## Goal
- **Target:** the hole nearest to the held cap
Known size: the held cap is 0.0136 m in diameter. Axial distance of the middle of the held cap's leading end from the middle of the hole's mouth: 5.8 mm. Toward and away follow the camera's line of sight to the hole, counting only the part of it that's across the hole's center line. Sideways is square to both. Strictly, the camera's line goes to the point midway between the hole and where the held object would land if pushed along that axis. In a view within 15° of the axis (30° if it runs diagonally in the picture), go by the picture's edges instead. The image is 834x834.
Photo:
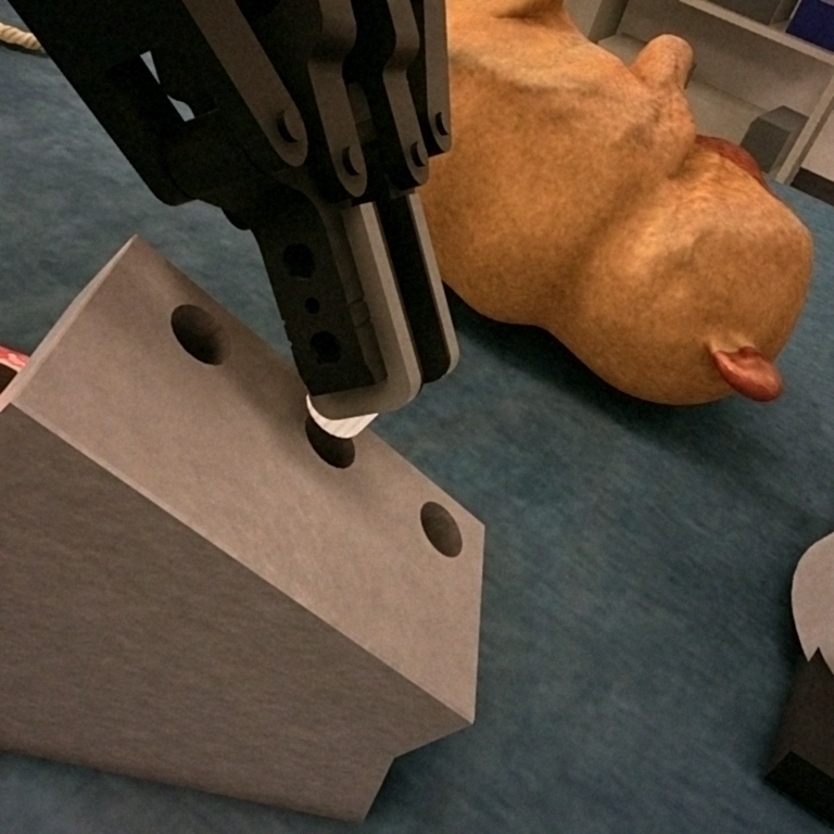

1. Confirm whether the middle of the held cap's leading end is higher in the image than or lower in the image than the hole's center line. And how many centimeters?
higher, 0.4 cm
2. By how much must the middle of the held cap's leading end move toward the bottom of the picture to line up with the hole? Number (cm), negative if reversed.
0.4
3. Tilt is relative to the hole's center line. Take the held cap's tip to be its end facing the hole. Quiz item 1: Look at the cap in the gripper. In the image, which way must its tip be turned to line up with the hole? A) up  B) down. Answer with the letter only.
A
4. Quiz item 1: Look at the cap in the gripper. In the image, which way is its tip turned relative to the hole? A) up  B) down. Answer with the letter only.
B
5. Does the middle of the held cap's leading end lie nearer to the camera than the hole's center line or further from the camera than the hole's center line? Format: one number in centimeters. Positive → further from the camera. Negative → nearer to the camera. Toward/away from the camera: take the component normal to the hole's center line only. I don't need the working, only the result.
-0.3
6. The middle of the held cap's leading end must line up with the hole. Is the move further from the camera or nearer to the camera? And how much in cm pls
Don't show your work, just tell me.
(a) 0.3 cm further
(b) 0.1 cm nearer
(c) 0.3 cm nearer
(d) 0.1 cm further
a
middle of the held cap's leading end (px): (330, 414)
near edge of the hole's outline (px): (314, 451)
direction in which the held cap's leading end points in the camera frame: [-0.64, 0.59, 0.49]
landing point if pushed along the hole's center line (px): (312, 427)
